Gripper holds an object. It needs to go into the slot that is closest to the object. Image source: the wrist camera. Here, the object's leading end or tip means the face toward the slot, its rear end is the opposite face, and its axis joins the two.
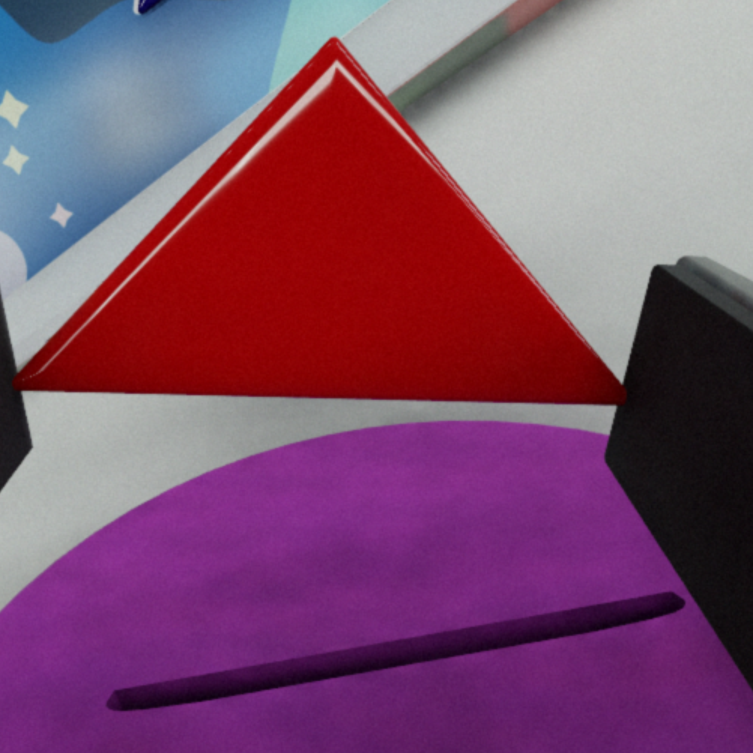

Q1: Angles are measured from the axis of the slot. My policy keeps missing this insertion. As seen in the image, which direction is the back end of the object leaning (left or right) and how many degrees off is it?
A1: Right, 11 degrees
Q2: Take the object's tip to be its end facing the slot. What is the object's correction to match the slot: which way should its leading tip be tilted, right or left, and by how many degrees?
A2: Right, 11 degrees
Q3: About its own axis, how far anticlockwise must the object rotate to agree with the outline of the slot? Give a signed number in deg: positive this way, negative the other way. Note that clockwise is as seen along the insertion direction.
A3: 3
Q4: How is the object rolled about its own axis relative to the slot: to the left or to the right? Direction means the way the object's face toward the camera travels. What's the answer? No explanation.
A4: left
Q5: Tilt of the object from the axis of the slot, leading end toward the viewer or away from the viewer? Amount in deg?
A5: toward, 9°
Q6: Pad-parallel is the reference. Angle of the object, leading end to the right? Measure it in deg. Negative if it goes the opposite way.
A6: 0
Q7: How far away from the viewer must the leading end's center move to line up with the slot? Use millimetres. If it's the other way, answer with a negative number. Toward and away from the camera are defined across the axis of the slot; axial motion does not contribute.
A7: -12
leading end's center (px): (325, 397)
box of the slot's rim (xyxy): [105, 596, 679, 708]
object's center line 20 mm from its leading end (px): (329, 240)
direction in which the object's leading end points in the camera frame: [-0.03, 0.94, 0.35]
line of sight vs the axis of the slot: 45°
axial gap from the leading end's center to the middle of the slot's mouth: 36 mm
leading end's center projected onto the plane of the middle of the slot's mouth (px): (362, 603)
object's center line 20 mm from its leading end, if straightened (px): (298, 246)
